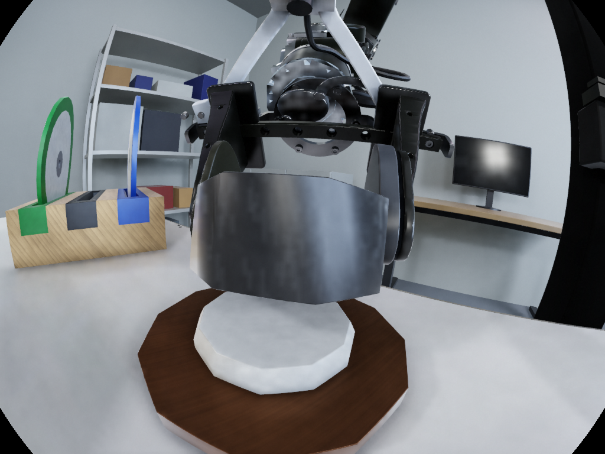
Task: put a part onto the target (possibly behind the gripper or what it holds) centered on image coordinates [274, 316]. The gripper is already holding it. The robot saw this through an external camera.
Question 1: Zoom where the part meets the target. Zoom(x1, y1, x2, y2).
zoom(150, 160, 410, 420)
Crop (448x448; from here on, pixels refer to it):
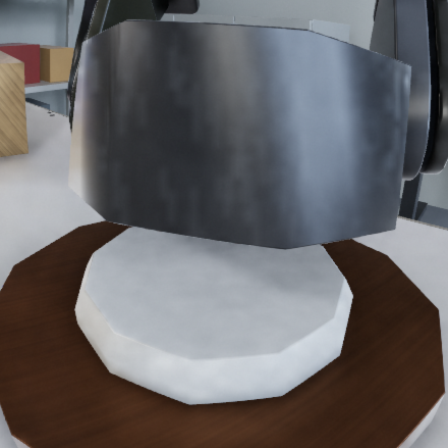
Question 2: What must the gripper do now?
Tilt the part's back end 3 deg to the left and 13 deg toward the viewer, pivoting on its bottom. Move the part 2.9 mm to the left and 13.5 mm toward the viewer. Then push it straight on.
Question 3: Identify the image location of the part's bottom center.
[232, 201]
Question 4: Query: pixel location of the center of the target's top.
[214, 269]
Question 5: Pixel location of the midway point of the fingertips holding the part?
[232, 174]
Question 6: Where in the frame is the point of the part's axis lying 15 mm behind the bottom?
[239, 126]
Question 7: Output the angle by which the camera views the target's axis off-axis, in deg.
57
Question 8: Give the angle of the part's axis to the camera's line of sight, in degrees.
80
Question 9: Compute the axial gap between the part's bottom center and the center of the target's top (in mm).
7.6
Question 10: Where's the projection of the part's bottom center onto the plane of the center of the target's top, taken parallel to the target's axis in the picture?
[231, 234]
